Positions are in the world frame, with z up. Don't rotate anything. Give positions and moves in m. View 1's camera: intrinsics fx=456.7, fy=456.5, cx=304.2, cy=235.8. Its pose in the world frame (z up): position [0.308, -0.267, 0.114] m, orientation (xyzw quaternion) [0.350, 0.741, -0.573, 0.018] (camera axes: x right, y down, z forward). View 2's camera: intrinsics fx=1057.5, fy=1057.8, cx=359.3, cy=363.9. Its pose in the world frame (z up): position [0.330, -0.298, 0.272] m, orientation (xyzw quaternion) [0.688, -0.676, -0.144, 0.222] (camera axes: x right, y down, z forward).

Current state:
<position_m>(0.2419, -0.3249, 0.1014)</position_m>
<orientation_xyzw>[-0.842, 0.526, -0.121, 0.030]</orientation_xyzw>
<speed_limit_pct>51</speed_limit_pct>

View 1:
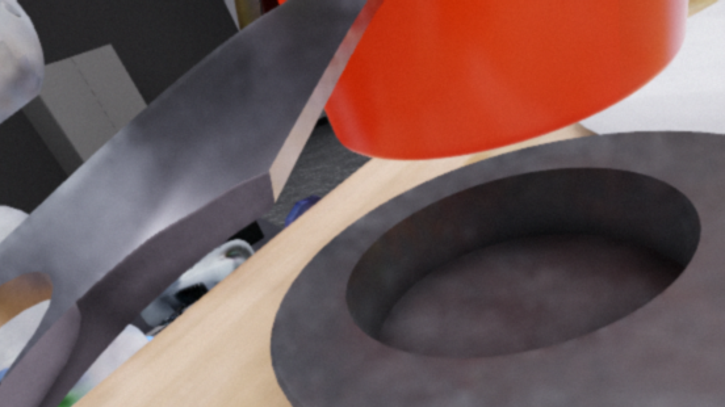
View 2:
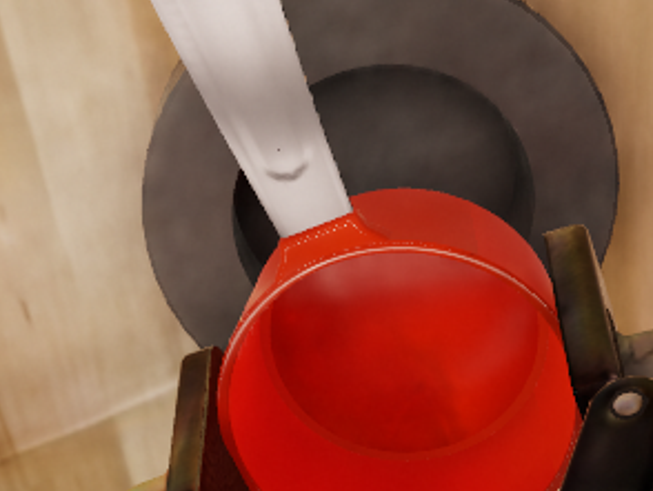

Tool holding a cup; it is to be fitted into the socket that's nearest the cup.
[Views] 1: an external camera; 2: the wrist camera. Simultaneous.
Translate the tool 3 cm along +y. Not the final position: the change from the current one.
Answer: (0.0000, 0.0300, 0.0000)
